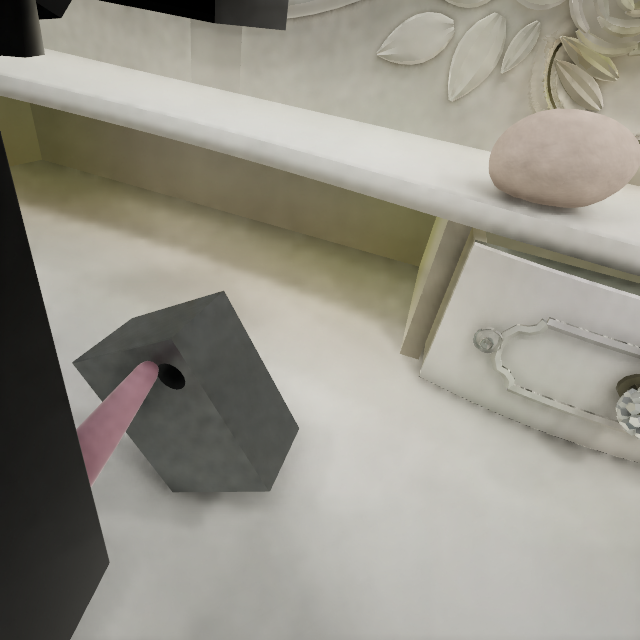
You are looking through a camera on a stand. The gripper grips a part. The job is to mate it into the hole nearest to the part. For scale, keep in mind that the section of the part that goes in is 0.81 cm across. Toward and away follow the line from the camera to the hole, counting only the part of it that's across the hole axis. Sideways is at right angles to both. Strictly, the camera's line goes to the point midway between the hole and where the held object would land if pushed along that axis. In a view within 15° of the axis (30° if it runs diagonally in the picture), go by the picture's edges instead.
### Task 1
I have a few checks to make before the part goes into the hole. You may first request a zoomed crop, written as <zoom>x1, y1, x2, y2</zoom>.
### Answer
<zoom>40, 290, 220, 470</zoom>
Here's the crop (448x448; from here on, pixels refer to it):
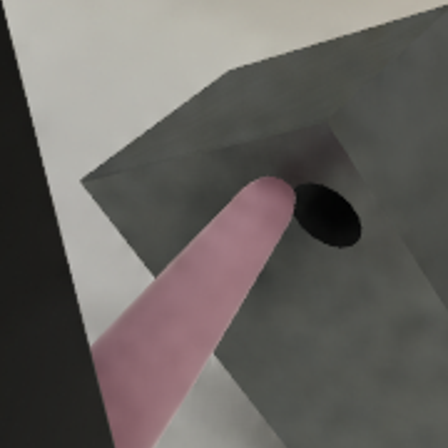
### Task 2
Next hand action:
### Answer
Swing the part's back end 7° up in the image and 8° away from the camera, pivoting on its leading end. Shift the part 5.5 mm down in the image. Then slide it straight in.
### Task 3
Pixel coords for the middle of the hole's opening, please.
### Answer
(325, 215)
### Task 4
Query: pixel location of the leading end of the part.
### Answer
(279, 188)
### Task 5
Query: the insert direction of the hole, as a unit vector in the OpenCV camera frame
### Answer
[0.30, -0.50, 0.81]
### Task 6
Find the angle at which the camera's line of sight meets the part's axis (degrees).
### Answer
47°
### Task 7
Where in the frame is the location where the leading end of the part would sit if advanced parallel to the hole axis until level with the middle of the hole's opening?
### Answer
(286, 181)
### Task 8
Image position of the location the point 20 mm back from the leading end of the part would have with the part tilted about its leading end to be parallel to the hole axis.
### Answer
(136, 321)
